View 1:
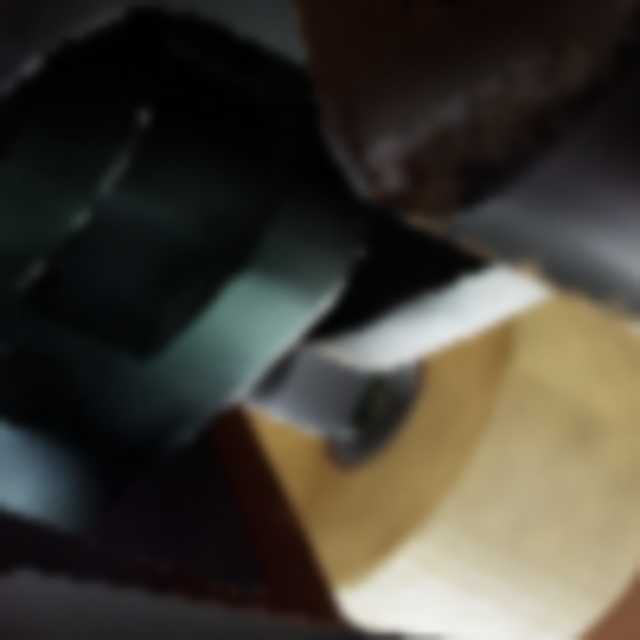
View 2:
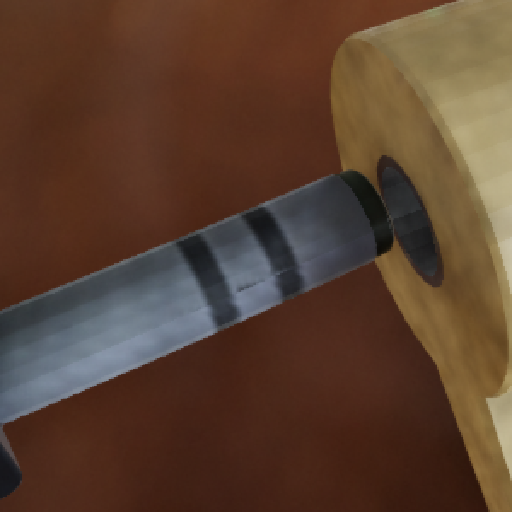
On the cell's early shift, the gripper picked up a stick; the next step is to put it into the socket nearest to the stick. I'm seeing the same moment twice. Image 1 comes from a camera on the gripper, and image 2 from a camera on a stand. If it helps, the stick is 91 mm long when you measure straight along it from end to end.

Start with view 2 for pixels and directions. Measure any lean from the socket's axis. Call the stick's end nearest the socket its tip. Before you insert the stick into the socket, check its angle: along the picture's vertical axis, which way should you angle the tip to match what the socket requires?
Down
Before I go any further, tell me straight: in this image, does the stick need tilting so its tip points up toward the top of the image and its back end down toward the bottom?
No
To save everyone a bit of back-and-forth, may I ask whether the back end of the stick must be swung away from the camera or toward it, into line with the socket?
Away
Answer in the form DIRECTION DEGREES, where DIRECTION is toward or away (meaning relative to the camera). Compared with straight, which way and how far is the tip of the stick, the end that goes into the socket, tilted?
away 5
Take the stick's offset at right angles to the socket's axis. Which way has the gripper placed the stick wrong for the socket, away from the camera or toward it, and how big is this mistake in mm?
Toward the camera, 2 mm.
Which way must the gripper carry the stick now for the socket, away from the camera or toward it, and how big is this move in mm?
Away from the camera, 2 mm.
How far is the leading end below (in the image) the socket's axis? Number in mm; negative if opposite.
-2
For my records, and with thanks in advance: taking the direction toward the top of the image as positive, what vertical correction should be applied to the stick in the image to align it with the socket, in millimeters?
-2 mm
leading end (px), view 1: (360, 398)
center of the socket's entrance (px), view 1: (373, 403)
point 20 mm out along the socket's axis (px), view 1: (177, 292)
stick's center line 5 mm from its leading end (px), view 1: (309, 377)
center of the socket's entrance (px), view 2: (408, 222)
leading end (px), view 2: (373, 208)
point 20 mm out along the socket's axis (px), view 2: (187, 306)
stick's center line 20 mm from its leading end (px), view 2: (150, 306)
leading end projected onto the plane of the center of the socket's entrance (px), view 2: (405, 196)
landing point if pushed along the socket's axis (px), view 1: (388, 414)
